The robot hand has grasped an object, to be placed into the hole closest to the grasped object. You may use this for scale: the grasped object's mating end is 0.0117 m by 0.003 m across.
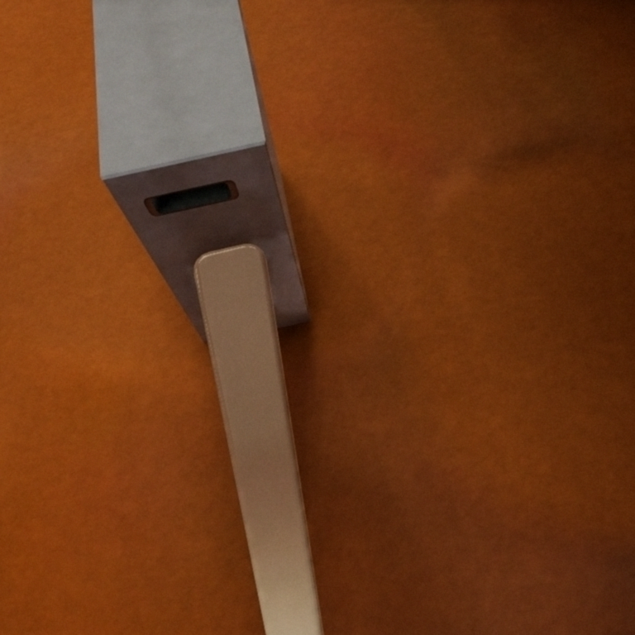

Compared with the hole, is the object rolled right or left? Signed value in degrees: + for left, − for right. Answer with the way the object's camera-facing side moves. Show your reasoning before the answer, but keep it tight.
Across its leading end, its midline runs from (195, 258) to (259, 243)
Matched to the hole, that would run from (195, 258) to (259, 243)
So it's rolled about 0°
=> 0
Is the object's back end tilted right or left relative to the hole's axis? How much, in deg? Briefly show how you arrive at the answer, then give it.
Leading end at (227, 250)
50 mm back along its center line: (284, 571)
If it were straight, that would be at (275, 570)
The difference has a component of 9.5 px right
At about 7.69 px/mm, that's 9.5 / 7.69 = 1.2 mm
Its back end leans asin(1.2 / 50) = 1° that way, so its leading end points left
=> Right, 1 degree
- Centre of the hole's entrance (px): (192, 198)
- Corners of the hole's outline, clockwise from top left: (149, 198), (226, 182), (232, 198), (158, 214)
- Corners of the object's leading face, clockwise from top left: (193, 253), (258, 239), (261, 248), (197, 262)
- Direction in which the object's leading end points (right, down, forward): [-0.21, -0.89, 0.40]
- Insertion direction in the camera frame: [-0.18, -0.87, 0.46]
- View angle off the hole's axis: 51 degrees
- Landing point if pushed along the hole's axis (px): (219, 196)
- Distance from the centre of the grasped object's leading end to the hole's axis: 4.7 mm
